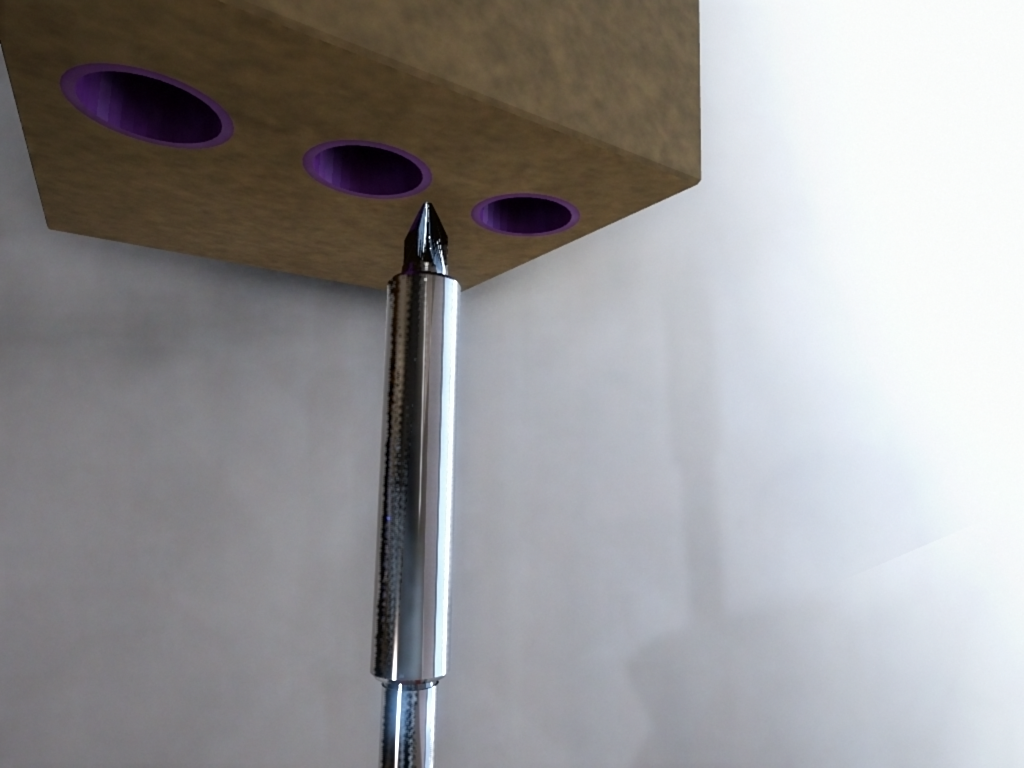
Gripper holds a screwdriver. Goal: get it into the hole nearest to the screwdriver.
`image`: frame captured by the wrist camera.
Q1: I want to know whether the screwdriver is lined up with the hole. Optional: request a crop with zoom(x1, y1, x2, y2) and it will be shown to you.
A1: zoom(190, 0, 640, 450)
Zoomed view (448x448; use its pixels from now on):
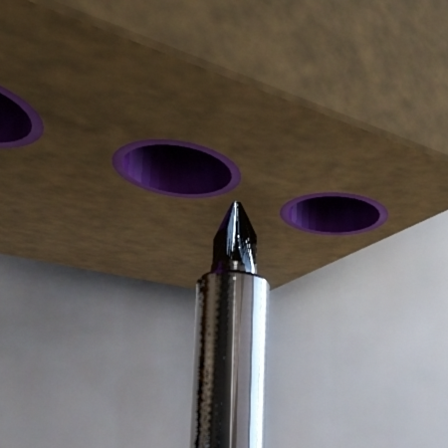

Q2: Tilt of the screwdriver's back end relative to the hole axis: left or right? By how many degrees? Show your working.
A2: Leading end at [236, 202]
30 mm back along its center line: [228, 425]
If it were straight, that would be at [225, 426]
The difference has a component of 1.9 px right
At about 7.96 px/mm, that's 1.9 / 7.96 = 0.2 mm
Its back end leans asin(0.2 / 30) = 0° that way
Final answer: 0 deg

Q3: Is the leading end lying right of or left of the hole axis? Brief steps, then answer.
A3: Leading end at [236, 202], hole at [177, 171]
Gap along the axis ≈ 5.4 mm
Pushed straight in, it lands at [238, 164]
Its miss has a component of 59.8 px right
Scale that way ≈ 7.44 px/mm
Offset = 59.8 / 7.44 = 8.0 mm
Final answer: Right

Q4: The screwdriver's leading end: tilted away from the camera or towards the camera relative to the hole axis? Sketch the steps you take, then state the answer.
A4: If it were straight, the screwdriver would be seen about 67° from end-on
It's seen about 64° from end-on
Its back end leans 67 - 64 = 3° towards the camera, so its leading end points away from the camera
Final answer: Away

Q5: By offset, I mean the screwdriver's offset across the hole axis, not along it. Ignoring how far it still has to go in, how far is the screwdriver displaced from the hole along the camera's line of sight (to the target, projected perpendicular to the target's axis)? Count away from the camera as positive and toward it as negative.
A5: -4.2 mm
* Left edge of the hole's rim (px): [122, 165]
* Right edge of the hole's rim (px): [231, 177]
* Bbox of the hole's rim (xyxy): [122, 144, 231, 194]
